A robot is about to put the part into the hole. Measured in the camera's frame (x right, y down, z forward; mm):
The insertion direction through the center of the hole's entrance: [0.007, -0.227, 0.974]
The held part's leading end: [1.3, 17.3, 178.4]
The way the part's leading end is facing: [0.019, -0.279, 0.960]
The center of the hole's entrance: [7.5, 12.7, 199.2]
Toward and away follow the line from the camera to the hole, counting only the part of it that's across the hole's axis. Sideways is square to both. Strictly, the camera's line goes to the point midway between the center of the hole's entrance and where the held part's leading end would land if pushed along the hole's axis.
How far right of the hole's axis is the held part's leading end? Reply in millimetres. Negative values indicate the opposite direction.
-6
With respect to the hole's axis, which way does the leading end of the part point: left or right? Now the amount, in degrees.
1° right
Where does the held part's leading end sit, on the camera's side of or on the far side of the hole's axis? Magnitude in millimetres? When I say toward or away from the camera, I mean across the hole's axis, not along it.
1 mm to the camera's side
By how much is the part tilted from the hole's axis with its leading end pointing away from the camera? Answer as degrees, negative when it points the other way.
-3
